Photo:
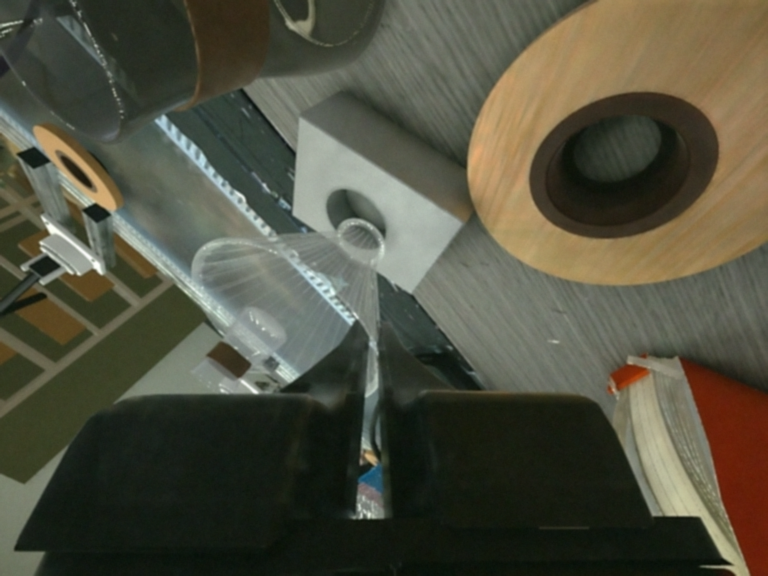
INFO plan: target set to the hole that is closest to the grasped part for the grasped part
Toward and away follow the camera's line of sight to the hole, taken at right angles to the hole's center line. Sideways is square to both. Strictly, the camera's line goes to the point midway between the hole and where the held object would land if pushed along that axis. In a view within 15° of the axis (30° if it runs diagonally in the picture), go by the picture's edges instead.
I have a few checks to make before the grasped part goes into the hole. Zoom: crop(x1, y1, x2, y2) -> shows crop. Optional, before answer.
crop(210, 140, 490, 420)
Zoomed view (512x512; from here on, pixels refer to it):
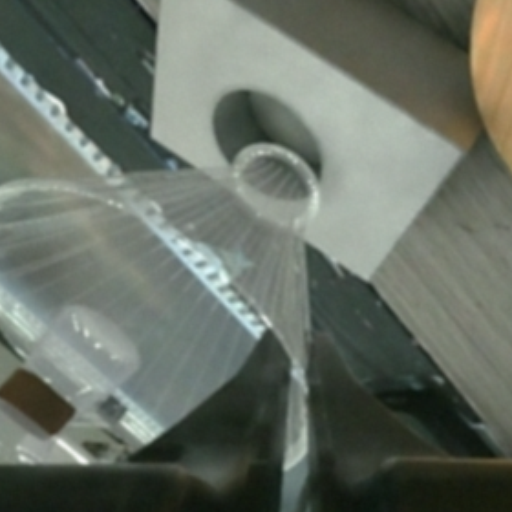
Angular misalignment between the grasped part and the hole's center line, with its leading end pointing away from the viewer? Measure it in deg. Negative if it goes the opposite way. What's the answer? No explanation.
10
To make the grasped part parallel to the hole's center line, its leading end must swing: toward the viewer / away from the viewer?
Toward
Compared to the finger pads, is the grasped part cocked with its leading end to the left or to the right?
Right
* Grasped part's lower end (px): (276, 187)
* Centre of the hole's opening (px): (265, 148)
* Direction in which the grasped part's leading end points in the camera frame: [0.39, -0.61, 0.69]
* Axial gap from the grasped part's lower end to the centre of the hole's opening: 11.8 mm
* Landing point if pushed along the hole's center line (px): (294, 167)
